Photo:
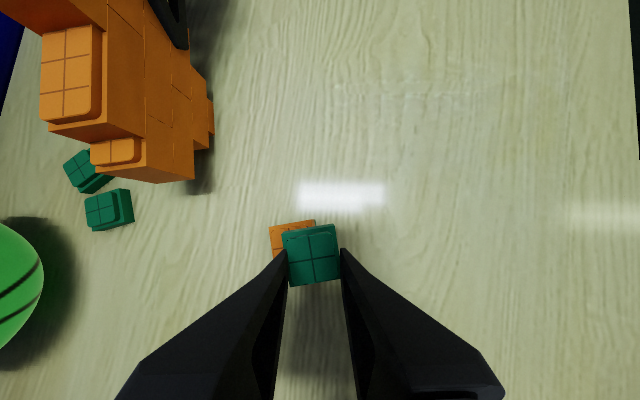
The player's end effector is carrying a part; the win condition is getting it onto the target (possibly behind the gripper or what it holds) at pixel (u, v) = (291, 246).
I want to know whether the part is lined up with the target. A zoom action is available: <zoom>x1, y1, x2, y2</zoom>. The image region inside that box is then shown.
<zoom>240, 190, 380, 330</zoom>
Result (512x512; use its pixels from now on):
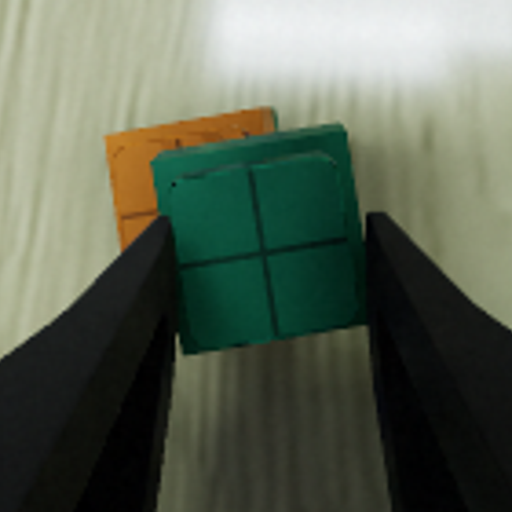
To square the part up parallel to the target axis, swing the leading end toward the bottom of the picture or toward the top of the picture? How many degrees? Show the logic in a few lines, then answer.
Leading end at [264, 226]
10 mm back along its center line: [264, 244]
If it were straight, that would be at [257, 237]
The difference has a component of 7.1 px toward the bottom of the picture
At about 6.47 px/mm, that's 7.1 / 6.47 = 1.1 mm
Its tail end leans asin(1.1 / 10) = 6° that way, so its leading end points toward the top of the picture
So: 6° down
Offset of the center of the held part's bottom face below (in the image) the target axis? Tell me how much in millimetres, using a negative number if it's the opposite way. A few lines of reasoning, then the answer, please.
Leading end at [264, 226], target at [188, 206]
Gap along the axis ≈ 9.0 mm
Pushed straight on, it lands at [270, 218]
Its miss has a component of 11.1 px toward the bottom of the picture
Scale that way ≈ 5.49 px/mm
Offset = 11.1 / 5.49 = 2.0 mm
So: 2.0
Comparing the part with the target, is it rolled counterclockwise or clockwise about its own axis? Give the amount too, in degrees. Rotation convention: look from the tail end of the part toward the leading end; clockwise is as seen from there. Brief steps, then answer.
Across its leading end, its midline runs from [174, 241] to [355, 211]
Matched to the target, that would run from [174, 243] to [355, 210]
So it's rolled about 1° clockwise
So: 1° clockwise
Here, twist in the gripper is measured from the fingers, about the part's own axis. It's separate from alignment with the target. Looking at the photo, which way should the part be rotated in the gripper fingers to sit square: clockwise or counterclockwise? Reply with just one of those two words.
clockwise
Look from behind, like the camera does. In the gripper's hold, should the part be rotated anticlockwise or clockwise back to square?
It should be rotated clockwise by 8 degrees.
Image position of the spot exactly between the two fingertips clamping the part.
[272, 242]
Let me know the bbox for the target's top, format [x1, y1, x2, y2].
[108, 122, 271, 291]
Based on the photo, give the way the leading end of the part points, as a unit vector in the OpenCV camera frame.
[-0.03, -0.01, 1.00]
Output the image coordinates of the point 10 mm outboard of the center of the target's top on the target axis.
[175, 214]
